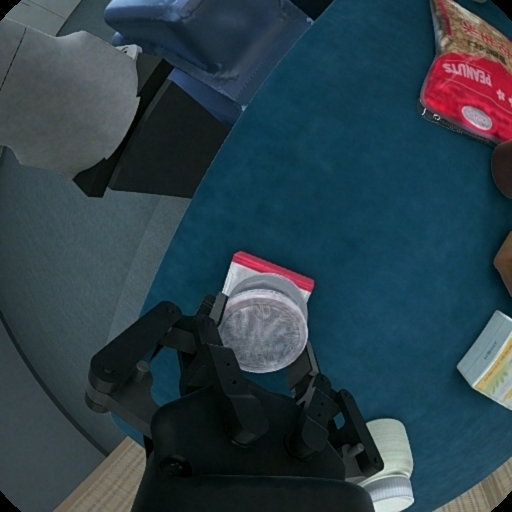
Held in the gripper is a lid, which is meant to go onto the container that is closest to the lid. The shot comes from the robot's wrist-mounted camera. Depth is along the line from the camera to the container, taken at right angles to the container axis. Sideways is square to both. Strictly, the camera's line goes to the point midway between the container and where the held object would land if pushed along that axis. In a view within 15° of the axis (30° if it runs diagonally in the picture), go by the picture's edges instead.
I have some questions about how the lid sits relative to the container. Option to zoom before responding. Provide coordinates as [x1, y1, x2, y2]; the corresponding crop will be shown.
[190, 240, 340, 390]
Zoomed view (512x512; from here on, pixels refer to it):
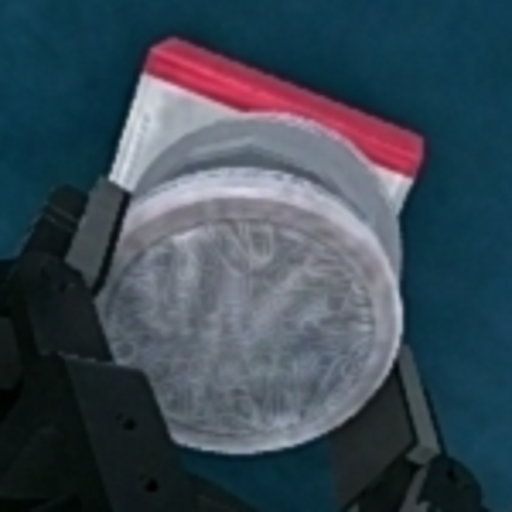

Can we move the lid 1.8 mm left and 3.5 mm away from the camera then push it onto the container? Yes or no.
No. That move goes the wrong way. Tilt the lid's rear end 14 degrees left, pivoting on its leading end. Shift the lid 1.8 mm left and 3.5 mm towards the camera. Then guide it straight on.
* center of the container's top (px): [248, 273]
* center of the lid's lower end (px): [239, 309]
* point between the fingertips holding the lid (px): [235, 302]
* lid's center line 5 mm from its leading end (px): [239, 323]
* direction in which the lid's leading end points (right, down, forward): [0.02, -0.26, 0.97]
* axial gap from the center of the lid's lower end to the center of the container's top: 9.3 mm
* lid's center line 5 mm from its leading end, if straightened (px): [233, 320]
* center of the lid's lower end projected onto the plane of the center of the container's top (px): [249, 290]
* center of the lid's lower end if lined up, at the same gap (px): [238, 292]
